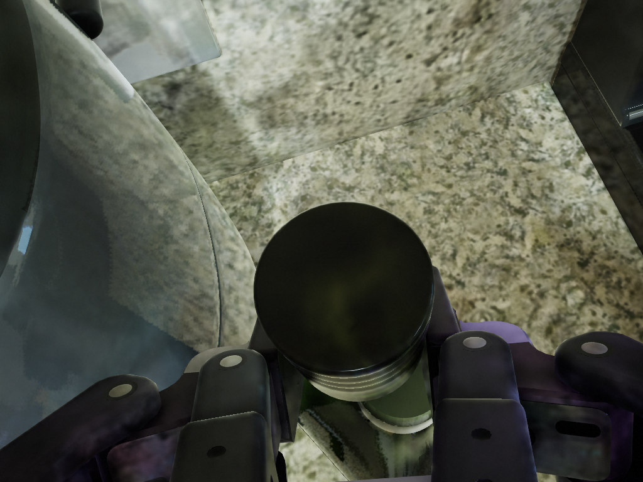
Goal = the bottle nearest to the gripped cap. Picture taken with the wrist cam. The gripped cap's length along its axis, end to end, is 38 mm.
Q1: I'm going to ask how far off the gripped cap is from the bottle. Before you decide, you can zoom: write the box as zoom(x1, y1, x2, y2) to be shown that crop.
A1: zoom(260, 182, 560, 482)
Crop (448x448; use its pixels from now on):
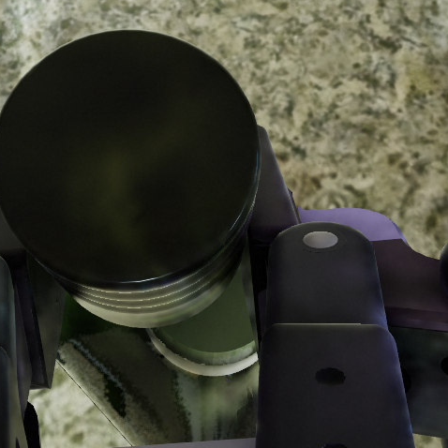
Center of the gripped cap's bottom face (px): (144, 223)
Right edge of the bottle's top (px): (281, 281)
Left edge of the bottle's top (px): (143, 283)
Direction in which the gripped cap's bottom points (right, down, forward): [0.12, 0.36, 0.93]
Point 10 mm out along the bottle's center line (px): (213, 273)
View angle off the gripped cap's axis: 13°
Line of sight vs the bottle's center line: 10°
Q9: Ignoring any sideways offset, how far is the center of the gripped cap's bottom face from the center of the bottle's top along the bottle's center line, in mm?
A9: Can't tell exactly from nearly end-on: probably 34 to 53 mm. A side view would settle it.
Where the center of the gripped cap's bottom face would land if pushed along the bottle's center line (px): (157, 283)
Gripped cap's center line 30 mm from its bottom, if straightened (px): (130, 163)
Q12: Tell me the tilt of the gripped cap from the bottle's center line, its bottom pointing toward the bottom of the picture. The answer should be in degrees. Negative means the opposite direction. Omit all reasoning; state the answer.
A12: -1
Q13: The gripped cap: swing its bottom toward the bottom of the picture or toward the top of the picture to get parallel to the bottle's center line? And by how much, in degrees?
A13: Down, 1°
